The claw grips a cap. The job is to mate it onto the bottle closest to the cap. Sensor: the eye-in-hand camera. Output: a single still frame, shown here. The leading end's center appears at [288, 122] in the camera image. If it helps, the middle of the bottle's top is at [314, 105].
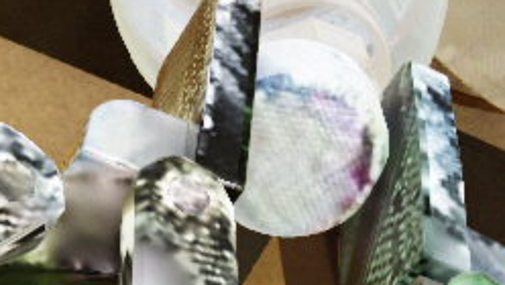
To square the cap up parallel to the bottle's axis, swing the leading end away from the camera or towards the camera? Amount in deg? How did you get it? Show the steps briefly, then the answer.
Leading end at [288, 122]
10 mm back along its center line: [296, 156]
If it were straight, that would be at [296, 158]
The difference has a component of 1.6 px towards the camera
At about 6.25 px/mm, that's 1.6 / 6.25 = 0.3 mm
Its back end leans asin(0.3 / 10) = 2° that way, so its leading end points away from the camera
Answer: towards, 2°
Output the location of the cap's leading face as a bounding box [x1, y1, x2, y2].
[196, 38, 378, 202]
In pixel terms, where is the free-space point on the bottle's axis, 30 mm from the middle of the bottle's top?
[345, 222]
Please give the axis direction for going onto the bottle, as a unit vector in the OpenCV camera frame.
[-0.12, -0.37, 0.92]
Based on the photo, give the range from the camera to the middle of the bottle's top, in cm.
16.9 cm
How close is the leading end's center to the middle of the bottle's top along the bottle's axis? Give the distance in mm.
2.8 mm
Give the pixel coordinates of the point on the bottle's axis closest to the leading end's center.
[316, 114]
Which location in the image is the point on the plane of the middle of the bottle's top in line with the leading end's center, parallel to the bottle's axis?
[286, 112]
